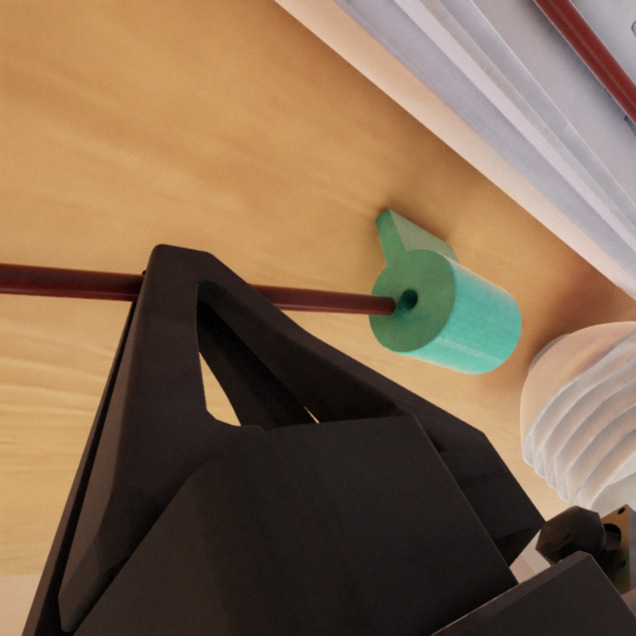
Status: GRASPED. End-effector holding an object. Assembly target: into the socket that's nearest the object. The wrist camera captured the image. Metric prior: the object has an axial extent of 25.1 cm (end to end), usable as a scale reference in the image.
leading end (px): [388, 305]
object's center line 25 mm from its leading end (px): [335, 302]
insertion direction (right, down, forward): [0.73, 0.24, 0.64]
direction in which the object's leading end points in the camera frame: [0.73, 0.03, 0.69]
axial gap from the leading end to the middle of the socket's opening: 1.8 mm
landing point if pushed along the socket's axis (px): [391, 307]
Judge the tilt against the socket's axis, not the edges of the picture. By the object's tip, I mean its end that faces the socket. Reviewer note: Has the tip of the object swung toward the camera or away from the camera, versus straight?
The tip has swung 6° away from the camera.
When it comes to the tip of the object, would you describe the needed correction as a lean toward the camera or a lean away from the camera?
Toward
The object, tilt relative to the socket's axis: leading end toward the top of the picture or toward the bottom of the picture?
up
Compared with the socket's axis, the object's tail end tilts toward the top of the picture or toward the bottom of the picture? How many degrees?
11° down
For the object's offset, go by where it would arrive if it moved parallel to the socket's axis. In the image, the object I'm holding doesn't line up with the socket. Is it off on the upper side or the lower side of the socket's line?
lower
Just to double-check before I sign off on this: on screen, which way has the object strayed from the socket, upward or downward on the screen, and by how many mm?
Downward, 4.4 mm
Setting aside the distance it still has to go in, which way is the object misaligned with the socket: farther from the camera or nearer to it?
Farther
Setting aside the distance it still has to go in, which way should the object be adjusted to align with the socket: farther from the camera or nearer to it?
Nearer
